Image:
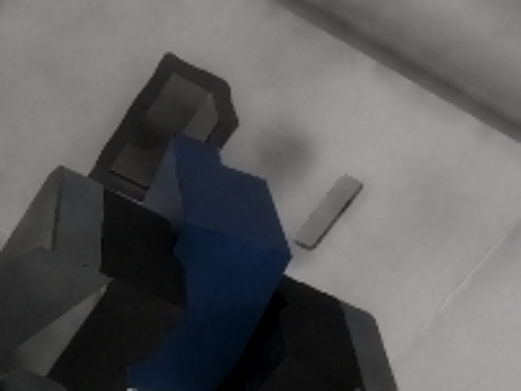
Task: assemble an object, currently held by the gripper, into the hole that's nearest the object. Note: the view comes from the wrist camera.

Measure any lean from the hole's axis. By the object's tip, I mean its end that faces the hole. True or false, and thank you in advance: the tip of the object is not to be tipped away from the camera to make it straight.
True

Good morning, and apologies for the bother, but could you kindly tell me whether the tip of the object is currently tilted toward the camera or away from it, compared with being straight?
Away

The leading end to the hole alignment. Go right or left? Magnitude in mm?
Left, 0.5 mm

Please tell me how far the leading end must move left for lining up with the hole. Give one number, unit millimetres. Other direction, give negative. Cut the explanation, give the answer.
+0.5

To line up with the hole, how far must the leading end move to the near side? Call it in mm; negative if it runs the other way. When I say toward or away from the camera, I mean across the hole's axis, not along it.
0.0

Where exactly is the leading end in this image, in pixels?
(178, 196)

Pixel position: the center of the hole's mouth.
(169, 138)

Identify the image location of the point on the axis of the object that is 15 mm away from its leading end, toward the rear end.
(189, 259)

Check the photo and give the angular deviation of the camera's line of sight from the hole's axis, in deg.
29.0 degrees

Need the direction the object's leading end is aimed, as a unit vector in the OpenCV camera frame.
[-0.10, -0.41, 0.91]

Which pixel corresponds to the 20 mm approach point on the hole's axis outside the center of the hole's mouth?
(176, 215)

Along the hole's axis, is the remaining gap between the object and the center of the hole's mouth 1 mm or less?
No

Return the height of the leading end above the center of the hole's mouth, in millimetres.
15.7 mm

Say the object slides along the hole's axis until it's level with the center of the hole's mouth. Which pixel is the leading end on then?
(172, 138)
